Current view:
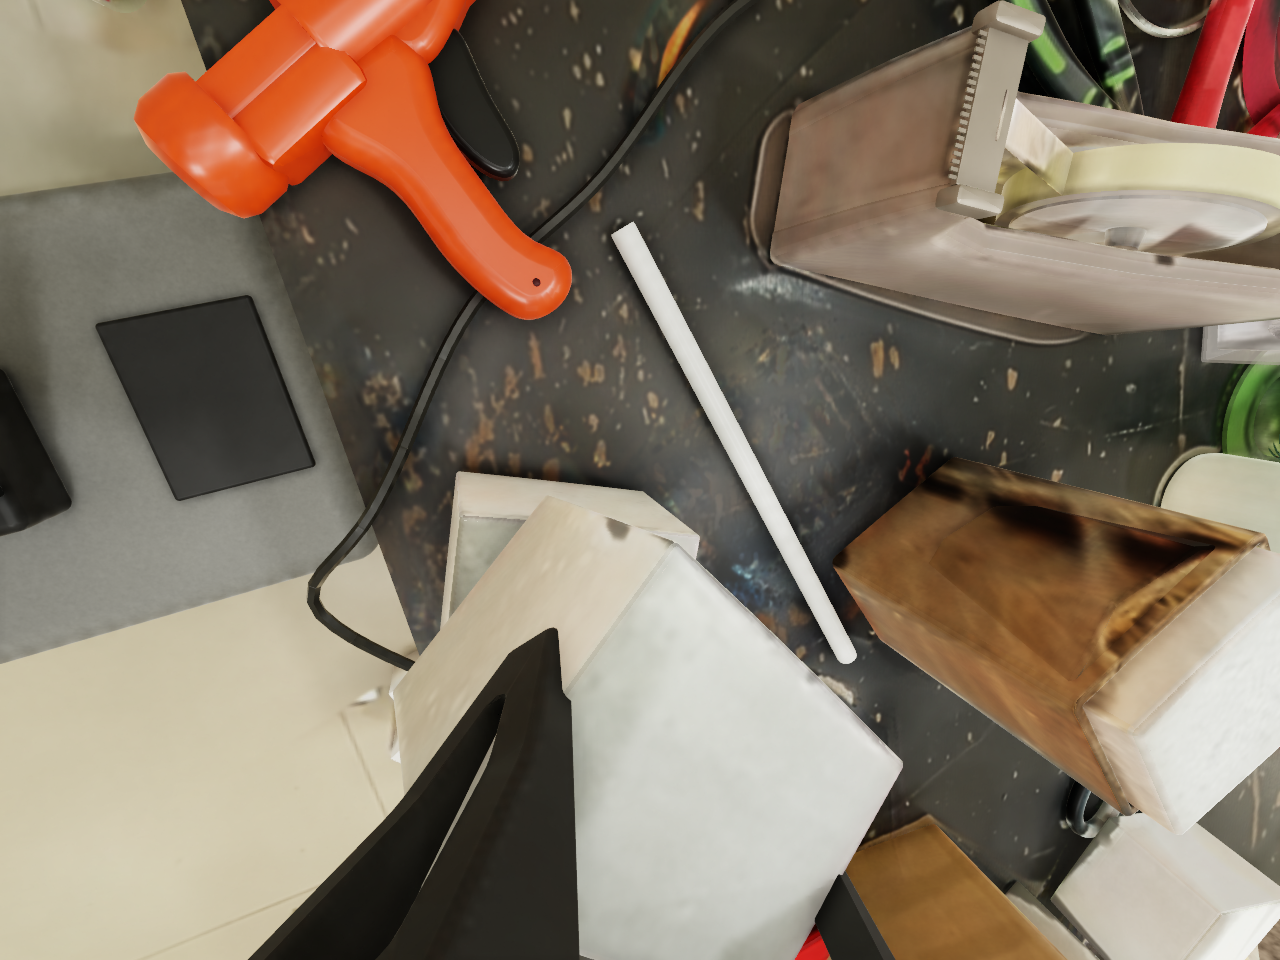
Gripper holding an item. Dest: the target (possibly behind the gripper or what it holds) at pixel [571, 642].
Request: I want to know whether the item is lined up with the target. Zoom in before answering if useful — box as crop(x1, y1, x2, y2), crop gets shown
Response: crop(130, 170, 920, 960)
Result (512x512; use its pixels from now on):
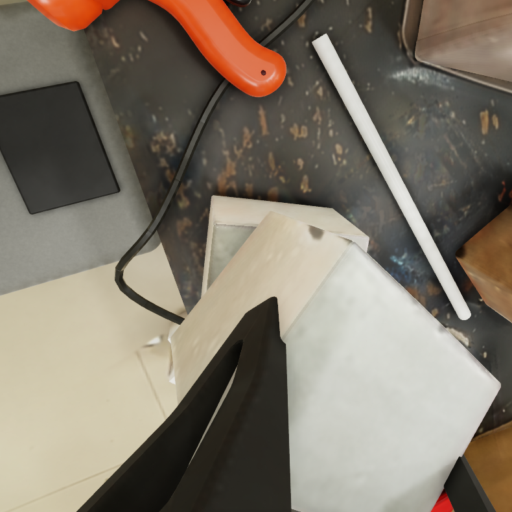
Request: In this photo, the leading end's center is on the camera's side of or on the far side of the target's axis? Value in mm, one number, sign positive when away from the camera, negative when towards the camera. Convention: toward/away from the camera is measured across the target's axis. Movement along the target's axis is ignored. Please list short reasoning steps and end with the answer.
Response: Leading end at x=288, y=317, target at x=285, y=306
Gap along the axis ≈ 16.2 mm
Pushed straight on, it lands at x=282, y=301
Its miss has a component of 5.8 px towards the camera
Scale that way ≈ 1.71 px/mm
Offset = 5.8 / 1.71 = 3.4 mm
Answer: -3.4
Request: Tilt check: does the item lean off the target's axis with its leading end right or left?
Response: Left
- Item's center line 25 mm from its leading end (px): x=307, y=337
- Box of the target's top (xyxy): [195, 224, 371, 379]
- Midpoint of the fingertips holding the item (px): x=352, y=364
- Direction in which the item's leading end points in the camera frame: [-0.42, -0.08, 0.90]
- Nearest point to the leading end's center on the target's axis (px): x=291, y=322
